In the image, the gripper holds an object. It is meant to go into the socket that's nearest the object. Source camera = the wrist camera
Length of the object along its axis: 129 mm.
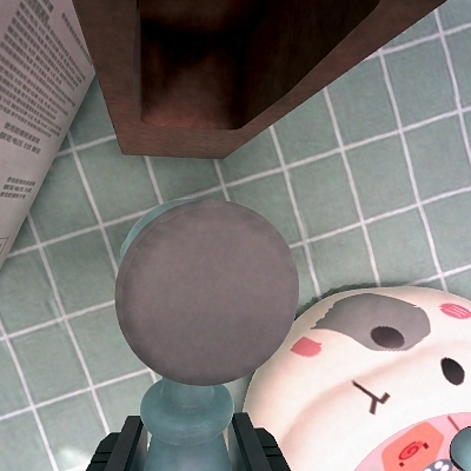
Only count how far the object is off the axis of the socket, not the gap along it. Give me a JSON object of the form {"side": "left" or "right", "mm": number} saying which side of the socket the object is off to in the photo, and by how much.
{"side": "left", "mm": 7.4}
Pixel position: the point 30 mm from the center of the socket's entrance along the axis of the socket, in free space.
[213, 199]
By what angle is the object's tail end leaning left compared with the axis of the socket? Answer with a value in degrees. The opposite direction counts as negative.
0
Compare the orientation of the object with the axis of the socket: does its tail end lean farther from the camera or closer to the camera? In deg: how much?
1° farther
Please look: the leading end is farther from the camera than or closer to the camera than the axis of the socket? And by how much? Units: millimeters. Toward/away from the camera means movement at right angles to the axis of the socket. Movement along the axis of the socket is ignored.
5.0 mm farther
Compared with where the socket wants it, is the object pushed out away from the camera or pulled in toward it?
Pushed out
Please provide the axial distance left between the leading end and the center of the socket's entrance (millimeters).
29.7
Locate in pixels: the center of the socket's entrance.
[214, 85]
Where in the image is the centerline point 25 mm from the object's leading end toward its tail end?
[186, 284]
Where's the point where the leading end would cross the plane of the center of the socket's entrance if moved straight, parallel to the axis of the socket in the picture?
[187, 93]
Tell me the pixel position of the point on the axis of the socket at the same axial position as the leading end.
[213, 198]
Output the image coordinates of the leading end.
[186, 199]
